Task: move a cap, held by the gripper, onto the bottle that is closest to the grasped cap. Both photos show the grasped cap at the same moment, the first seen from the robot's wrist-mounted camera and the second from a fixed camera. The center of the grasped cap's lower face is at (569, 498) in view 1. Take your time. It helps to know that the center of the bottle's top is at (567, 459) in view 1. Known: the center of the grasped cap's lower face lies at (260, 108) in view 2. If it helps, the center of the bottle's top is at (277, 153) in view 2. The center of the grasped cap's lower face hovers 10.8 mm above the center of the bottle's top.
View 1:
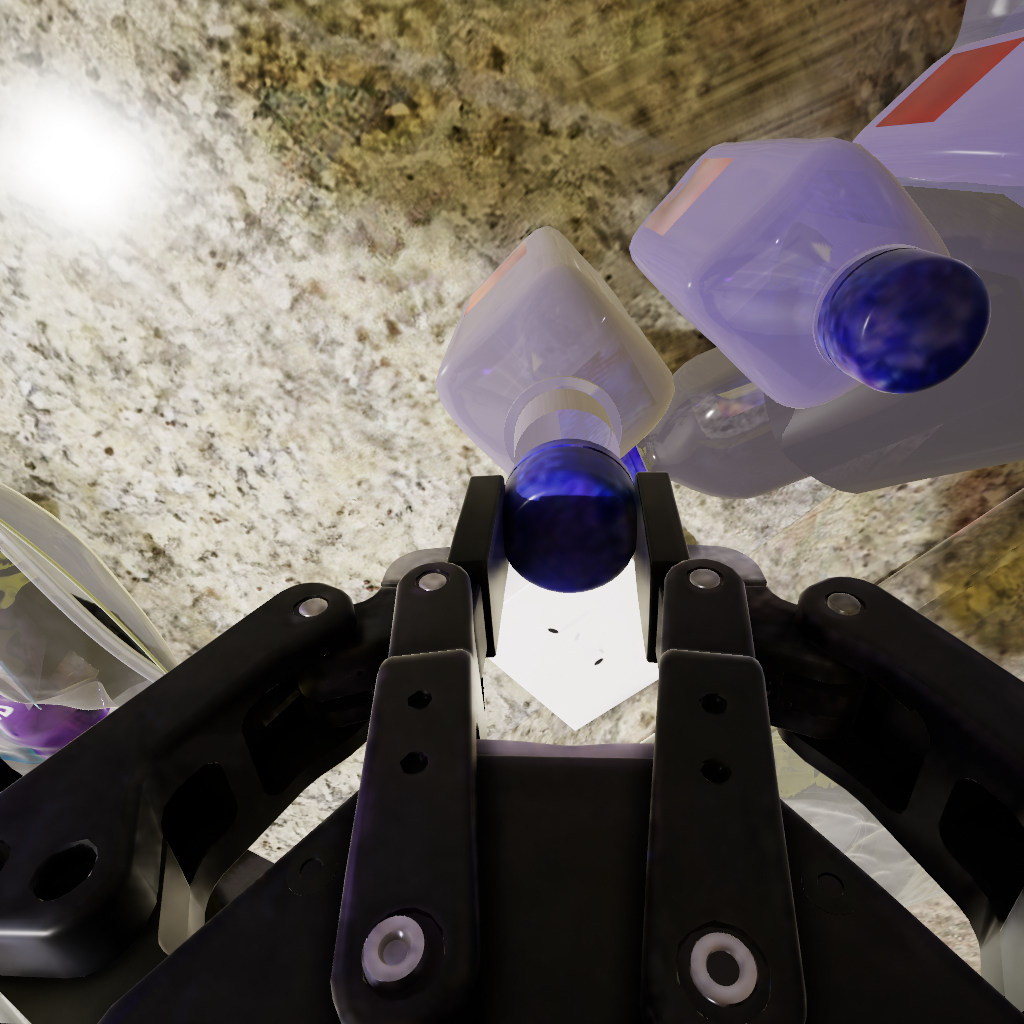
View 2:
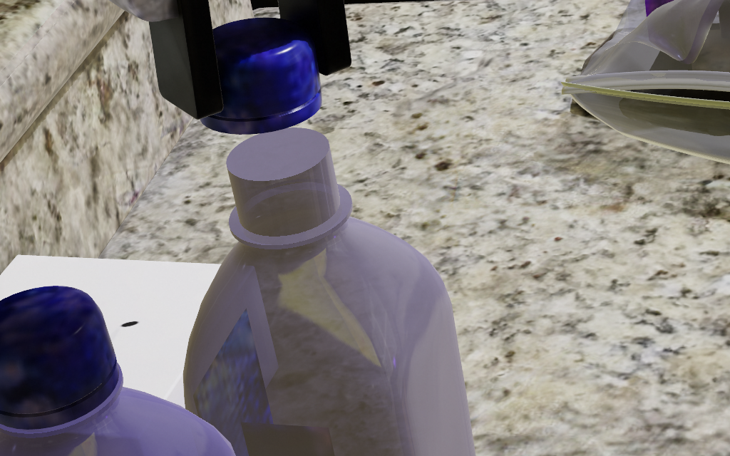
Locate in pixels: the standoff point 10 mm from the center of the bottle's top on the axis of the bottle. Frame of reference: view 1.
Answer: (570, 477)
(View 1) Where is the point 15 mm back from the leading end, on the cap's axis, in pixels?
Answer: (568, 532)
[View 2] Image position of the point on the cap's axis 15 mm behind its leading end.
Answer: (252, 51)
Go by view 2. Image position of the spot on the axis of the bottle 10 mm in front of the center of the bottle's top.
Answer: (269, 118)
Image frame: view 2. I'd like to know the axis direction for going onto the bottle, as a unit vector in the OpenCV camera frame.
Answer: [0.17, 0.84, 0.51]
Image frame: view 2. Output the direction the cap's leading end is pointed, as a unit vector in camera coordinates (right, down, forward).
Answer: [0.11, 0.88, 0.46]
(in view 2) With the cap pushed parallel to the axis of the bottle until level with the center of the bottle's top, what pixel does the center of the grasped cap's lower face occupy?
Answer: (269, 146)
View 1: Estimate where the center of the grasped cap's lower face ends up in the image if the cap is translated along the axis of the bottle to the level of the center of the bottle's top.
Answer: (565, 478)
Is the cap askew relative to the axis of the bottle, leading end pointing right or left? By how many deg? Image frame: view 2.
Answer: Left, 4.3 deg
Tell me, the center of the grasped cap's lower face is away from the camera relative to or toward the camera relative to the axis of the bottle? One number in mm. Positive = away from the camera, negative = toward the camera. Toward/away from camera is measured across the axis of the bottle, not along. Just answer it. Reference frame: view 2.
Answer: 5
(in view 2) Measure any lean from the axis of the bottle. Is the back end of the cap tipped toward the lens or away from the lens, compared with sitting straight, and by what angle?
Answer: Away from the lens, 3.4°
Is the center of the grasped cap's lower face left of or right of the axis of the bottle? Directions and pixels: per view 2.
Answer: Left
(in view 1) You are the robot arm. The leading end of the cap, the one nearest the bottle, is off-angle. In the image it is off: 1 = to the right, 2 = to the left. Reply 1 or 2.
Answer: 1
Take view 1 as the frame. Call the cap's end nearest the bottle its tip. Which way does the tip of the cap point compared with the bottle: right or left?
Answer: Right
